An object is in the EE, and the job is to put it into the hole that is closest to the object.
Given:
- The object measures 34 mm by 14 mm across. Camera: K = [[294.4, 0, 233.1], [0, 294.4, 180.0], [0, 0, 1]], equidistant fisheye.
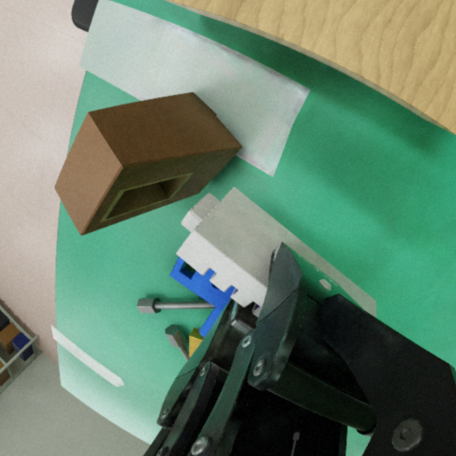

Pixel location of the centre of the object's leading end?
(194, 207)
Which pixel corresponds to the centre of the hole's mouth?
(150, 195)
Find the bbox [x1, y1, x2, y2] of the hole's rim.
[105, 174, 189, 219]
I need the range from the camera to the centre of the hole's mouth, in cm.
11.4 cm
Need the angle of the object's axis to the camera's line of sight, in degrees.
84
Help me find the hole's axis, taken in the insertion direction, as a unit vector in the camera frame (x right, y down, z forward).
[-0.63, -0.76, 0.19]
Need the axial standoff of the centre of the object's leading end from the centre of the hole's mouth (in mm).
15.1
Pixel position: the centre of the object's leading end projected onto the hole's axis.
(173, 226)
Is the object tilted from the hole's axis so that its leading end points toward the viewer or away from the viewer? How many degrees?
4° toward
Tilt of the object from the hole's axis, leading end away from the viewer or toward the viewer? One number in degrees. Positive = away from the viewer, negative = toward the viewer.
-4
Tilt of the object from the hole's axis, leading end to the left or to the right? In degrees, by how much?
13° left
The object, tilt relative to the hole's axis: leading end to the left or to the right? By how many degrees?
13° left
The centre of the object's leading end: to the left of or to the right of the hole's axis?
right
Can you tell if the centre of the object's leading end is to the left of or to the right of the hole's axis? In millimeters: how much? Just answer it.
10.7 mm right
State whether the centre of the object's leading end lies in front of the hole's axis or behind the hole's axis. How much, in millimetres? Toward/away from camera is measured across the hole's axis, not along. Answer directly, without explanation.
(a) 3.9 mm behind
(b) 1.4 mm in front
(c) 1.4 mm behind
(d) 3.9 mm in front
d
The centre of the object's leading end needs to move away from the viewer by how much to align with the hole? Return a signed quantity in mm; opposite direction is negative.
3.9
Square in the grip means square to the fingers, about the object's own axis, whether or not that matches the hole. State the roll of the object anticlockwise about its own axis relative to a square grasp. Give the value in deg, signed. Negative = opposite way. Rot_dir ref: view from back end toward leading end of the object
8
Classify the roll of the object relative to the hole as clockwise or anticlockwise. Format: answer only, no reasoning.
anticlockwise
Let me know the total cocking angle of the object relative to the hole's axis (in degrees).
13
